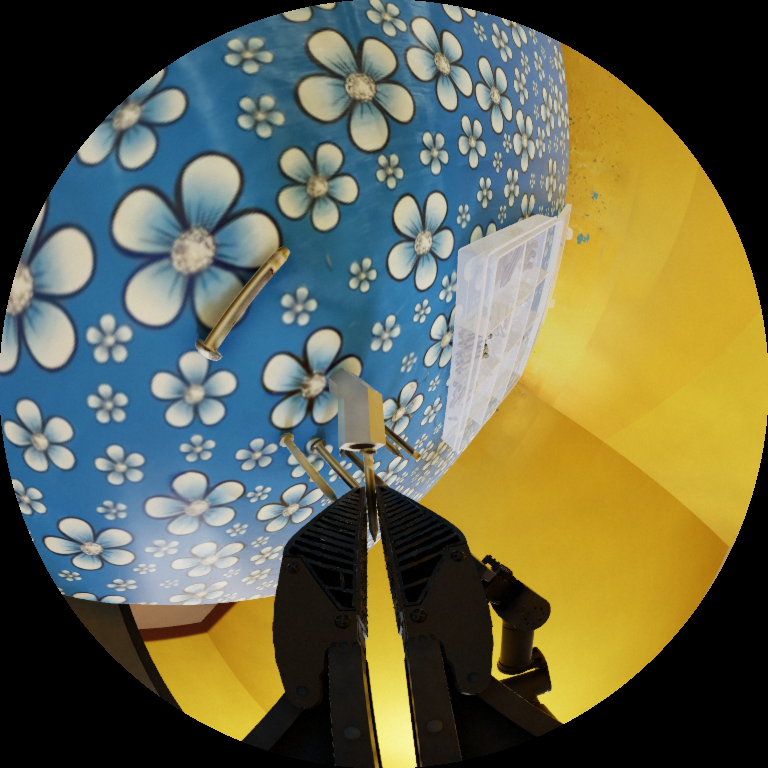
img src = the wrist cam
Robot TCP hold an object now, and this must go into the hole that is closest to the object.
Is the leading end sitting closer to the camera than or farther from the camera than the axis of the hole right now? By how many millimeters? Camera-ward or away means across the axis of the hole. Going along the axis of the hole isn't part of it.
Can't tell exactly from this view: probably between 4 mm closer and 7 mm farther. A closer look or another angle would help.

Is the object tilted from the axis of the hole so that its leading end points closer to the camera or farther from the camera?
closer

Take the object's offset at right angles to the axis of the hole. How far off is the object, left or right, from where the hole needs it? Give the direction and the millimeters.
3 mm right

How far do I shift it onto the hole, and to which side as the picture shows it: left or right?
3 mm to the left

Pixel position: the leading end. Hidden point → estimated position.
(367, 448)

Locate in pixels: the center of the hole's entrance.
(361, 446)

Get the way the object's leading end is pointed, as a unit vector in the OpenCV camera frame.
[-0.08, -0.96, 0.27]

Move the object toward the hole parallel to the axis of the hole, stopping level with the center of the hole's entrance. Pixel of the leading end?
(367, 445)

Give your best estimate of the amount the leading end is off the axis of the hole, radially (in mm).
3
